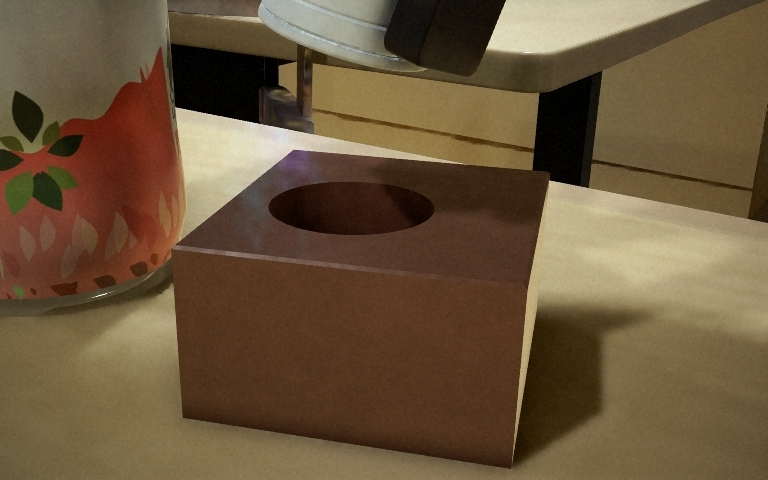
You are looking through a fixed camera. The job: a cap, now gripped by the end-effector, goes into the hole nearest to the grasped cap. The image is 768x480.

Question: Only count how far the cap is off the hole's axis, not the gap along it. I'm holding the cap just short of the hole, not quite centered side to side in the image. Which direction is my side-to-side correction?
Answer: Rightward.
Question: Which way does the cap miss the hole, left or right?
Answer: left
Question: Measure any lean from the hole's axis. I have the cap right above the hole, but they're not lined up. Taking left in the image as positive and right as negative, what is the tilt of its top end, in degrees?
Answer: -15°
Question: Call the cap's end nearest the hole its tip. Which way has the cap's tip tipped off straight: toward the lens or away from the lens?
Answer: Away from the lens, by 4°.
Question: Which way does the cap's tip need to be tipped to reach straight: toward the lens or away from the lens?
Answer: Toward the lens, by 4°.
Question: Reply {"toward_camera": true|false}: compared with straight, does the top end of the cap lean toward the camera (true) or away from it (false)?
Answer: {"toward_camera": true}
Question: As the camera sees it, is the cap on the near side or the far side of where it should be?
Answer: the near side
